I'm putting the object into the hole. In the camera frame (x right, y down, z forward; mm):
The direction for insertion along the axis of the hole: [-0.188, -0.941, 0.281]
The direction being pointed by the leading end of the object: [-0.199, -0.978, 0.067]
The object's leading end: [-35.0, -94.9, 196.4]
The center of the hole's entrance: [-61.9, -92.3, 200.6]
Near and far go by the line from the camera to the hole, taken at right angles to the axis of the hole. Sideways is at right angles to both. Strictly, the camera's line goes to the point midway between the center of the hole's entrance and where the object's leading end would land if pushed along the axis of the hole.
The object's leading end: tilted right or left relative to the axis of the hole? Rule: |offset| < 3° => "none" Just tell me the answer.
none
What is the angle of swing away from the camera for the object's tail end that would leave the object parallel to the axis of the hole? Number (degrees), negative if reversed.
-12
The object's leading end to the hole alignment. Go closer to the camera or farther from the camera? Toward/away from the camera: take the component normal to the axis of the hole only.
Farther
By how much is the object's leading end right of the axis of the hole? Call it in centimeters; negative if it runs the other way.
2.59
